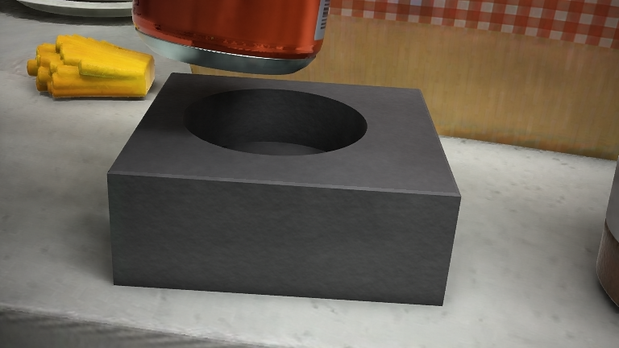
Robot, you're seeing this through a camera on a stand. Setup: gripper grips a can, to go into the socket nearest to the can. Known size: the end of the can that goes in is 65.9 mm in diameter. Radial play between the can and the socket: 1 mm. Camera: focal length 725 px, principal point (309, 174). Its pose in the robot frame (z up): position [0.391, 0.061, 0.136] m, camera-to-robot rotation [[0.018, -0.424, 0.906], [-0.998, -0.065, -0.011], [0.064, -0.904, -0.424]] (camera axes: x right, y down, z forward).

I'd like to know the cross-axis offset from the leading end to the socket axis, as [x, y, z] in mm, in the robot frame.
[3.6, -18.5, 0.0]
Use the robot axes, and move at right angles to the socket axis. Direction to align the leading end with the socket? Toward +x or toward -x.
+x
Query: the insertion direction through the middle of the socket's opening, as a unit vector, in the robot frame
[0.00, 0.00, -1.00]
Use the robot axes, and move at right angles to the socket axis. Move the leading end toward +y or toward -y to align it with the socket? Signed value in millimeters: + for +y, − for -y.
-18.5
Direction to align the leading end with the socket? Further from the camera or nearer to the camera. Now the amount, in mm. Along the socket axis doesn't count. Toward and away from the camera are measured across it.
2.1 mm further
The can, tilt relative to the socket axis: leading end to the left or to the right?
Left
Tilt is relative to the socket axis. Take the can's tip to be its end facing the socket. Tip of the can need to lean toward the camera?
No
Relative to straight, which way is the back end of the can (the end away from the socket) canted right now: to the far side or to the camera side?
Far side
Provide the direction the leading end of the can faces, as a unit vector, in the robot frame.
[-0.14, 0.10, -0.98]
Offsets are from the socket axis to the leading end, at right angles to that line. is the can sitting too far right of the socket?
no
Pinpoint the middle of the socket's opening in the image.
(275, 118)
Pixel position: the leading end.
(225, 58)
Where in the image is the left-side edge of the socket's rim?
(182, 115)
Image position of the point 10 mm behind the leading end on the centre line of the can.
(228, 30)
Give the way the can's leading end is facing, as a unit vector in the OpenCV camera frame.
[-0.17, 0.94, 0.29]
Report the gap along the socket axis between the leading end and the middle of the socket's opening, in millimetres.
22.5
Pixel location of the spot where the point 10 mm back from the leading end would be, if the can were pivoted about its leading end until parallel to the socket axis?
(225, 30)
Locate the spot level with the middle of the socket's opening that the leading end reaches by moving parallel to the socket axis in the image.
(224, 118)
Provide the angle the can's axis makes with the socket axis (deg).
10.0
